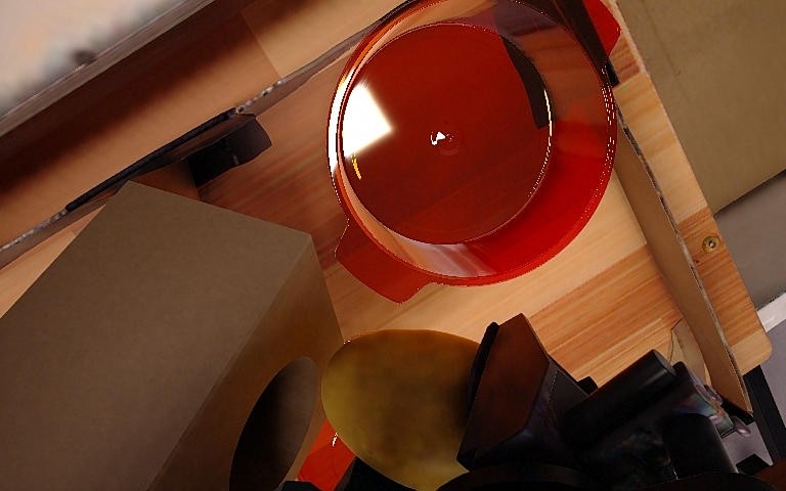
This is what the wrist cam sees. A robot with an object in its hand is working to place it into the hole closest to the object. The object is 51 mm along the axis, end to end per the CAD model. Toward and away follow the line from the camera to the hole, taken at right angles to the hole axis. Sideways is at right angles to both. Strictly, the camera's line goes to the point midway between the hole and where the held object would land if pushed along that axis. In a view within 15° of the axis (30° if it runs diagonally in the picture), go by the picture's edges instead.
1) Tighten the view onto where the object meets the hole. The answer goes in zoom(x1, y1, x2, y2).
zoom(120, 110, 500, 490)
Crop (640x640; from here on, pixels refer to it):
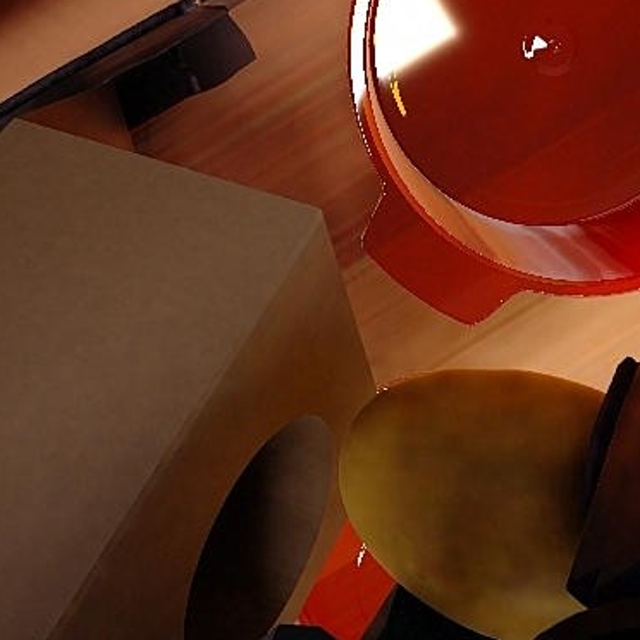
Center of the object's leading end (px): [347, 439]
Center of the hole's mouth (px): [266, 544]
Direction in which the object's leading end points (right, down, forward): [-0.94, -0.27, 0.22]

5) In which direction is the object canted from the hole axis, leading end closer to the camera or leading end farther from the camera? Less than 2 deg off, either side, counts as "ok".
Closer

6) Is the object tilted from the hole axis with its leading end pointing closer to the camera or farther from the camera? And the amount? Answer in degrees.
5 deg closer
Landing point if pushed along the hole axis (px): [312, 426]

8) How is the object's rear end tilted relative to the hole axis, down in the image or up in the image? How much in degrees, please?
1 deg up
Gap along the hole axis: 5.4 mm

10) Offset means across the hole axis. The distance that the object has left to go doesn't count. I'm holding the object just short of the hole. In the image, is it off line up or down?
up

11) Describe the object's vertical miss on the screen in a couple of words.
Too far up
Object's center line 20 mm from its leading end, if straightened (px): [486, 491]
